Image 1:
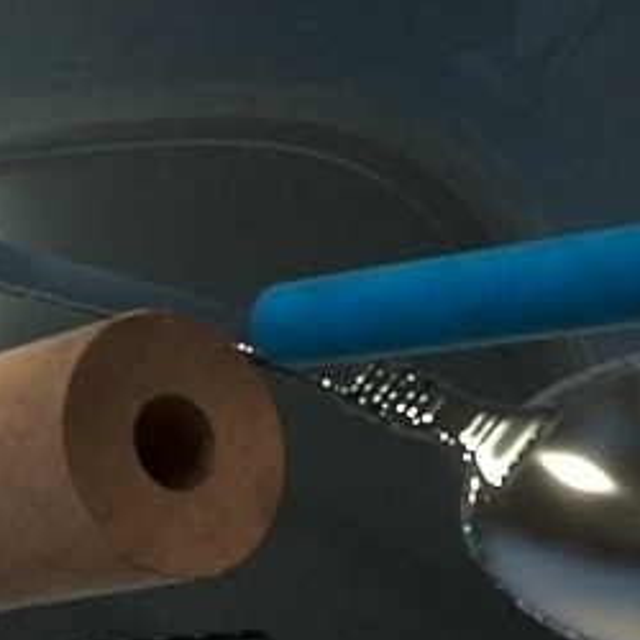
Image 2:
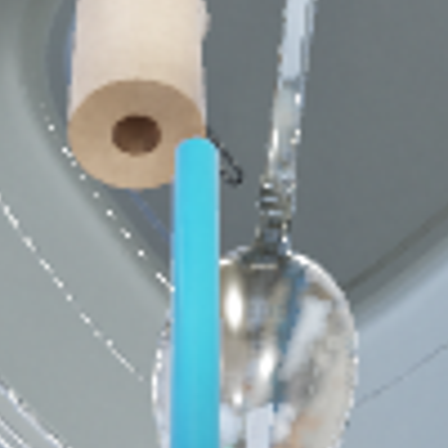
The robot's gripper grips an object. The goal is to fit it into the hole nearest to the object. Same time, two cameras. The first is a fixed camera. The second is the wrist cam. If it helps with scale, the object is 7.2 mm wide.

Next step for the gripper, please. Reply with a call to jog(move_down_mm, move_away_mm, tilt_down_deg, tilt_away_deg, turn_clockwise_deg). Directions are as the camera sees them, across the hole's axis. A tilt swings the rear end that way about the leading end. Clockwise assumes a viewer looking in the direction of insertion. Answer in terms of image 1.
jog(7.2, -7.2, -5, -2, 0)
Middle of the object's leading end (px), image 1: [277, 327]
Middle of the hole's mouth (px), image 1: [175, 442]
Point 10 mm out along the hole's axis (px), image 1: [251, 424]
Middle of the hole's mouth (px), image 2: [136, 135]
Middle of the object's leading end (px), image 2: [196, 151]
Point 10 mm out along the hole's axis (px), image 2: [136, 168]
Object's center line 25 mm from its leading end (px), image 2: [195, 256]
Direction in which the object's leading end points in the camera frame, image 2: [0.00, -0.82, 0.57]
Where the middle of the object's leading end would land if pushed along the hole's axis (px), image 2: [195, 124]
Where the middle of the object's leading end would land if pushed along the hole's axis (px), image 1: [215, 345]
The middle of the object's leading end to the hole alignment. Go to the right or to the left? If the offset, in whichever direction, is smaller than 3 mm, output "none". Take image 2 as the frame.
Left
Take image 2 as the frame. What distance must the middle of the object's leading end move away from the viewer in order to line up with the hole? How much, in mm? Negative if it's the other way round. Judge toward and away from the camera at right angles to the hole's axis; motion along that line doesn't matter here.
2.0
